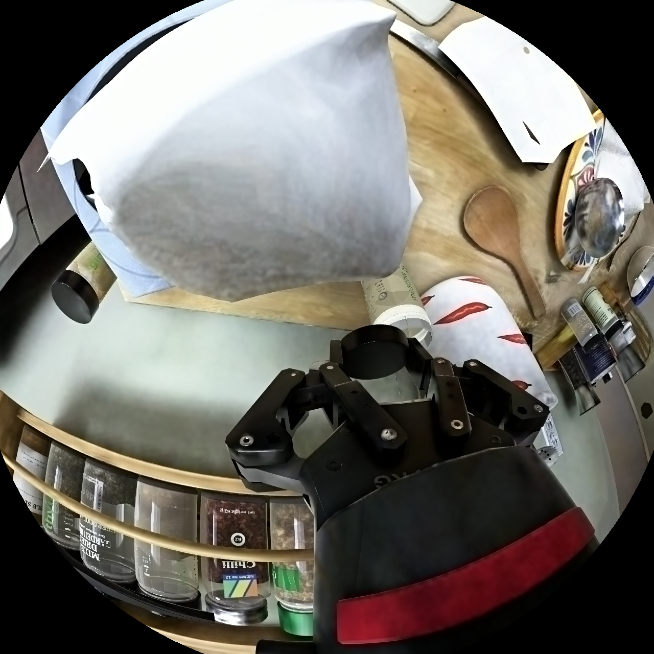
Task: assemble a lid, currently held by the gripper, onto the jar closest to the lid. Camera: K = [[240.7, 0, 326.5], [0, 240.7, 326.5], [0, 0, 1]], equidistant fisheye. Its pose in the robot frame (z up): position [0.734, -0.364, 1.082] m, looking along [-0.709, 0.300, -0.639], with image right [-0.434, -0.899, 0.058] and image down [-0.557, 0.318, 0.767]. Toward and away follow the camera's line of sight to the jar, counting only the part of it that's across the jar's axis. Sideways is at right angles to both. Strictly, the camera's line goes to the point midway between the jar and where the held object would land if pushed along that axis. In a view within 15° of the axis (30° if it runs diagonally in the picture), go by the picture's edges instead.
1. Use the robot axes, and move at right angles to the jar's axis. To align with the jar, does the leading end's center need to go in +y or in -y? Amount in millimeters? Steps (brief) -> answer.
Move right ≈ 25.1 mm, along [-0.10, -1.00, 0.00]
Move away from the camera ≈ 15.0 mm, along [-1.00, 0.10, 0.00]
y: 25.1 × -1.0 + 15.0 × 0.1 = -23.6 mm
=> -y, 23.6 mm
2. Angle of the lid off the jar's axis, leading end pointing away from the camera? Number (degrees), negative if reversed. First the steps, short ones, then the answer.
If it were straight, the lid would be seen about 57° from end-on
It's seen about 56° from end-on
Its back end leans 57 - 56 = 1° toward the camera, so its leading end points away from the camera
=> 1
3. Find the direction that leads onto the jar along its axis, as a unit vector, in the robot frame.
[0.00, 0.00, -1.00]
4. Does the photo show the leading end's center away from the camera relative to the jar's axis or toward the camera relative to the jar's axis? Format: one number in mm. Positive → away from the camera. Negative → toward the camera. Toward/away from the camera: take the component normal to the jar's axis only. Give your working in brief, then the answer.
Leading end at [372, 347], jar at [406, 344]
Gap along the axis ≈ 4.1 mm
Pushed straight on, it lands at [371, 342]
Its miss has a component of 11.1 px toward the camera
Scale that way ≈ 0.74 px/mm
Offset = 11.1 / 0.74 = 15.0 mm
=> -15.0
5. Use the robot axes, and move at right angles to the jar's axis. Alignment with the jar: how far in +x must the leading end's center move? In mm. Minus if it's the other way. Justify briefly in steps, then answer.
Move right ≈ 25.1 mm, along [-0.10, -1.00, 0.00]
Move away from the camera ≈ 15.0 mm, along [-1.00, 0.10, 0.00]
x: 25.1 × -0.1 + 15.0 × -1.0 = -17.5 mm
=> -17.5
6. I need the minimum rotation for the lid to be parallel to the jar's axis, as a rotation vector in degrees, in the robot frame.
[0, -1, 0]
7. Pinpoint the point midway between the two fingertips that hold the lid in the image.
[372, 349]
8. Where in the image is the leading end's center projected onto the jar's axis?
[408, 349]
